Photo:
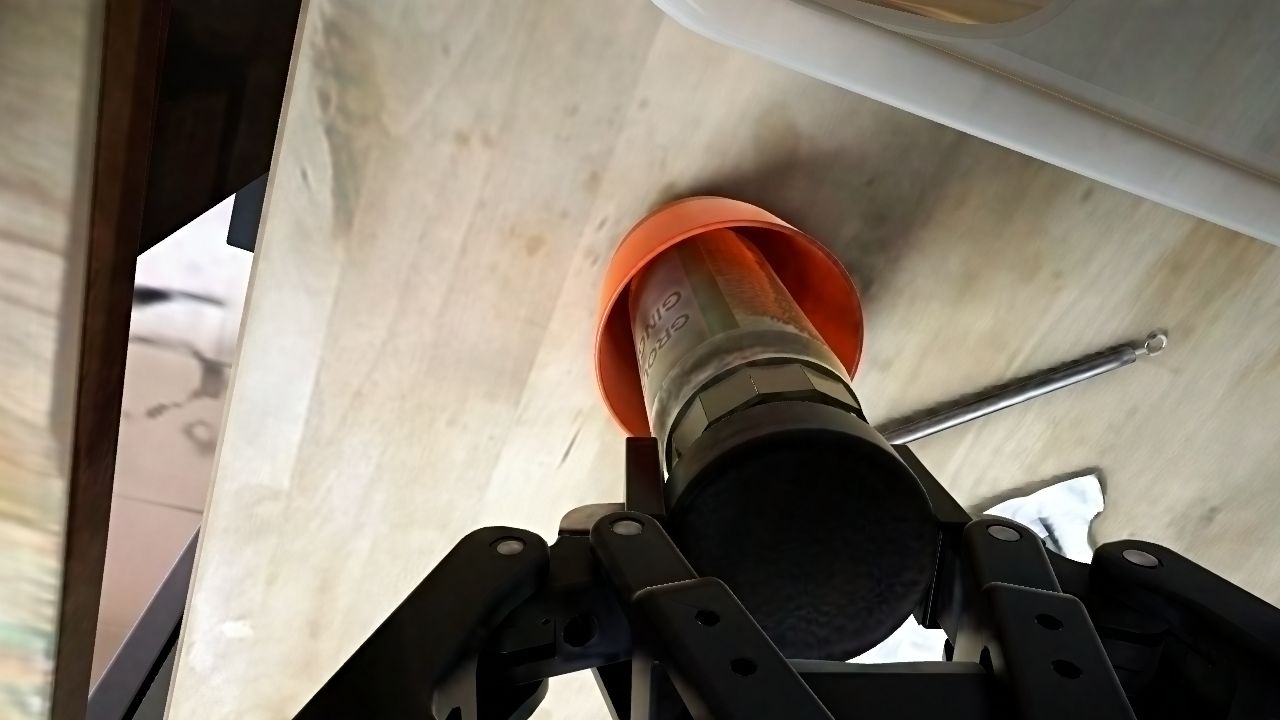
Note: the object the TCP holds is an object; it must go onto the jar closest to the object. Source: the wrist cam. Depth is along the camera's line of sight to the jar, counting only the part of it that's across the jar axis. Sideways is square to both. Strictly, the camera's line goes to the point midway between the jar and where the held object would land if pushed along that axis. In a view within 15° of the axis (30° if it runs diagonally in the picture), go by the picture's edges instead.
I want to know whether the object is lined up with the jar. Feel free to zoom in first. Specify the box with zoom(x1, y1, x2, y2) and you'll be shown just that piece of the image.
zoom(570, 300, 980, 710)
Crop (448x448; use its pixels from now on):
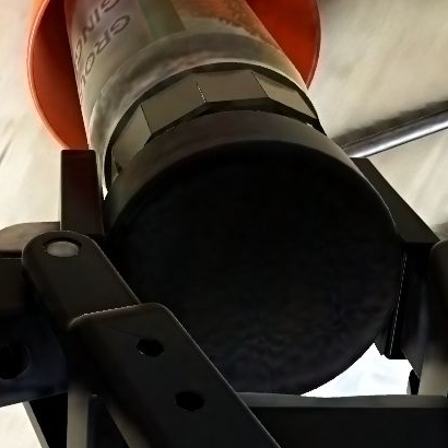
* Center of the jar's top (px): (230, 196)
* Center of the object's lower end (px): (233, 237)
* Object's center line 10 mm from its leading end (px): (245, 267)
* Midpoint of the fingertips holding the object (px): (208, 193)
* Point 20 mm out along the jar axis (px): (264, 267)
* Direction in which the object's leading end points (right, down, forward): [-0.02, -0.29, 0.96]
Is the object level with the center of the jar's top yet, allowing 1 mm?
No
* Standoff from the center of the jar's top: 10.6 mm
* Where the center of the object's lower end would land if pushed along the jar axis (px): (217, 202)
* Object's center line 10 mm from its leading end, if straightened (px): (249, 276)
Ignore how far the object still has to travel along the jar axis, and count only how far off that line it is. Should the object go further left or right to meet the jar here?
right
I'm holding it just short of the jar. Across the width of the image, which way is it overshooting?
To the left.
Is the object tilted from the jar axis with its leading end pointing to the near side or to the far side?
Far side
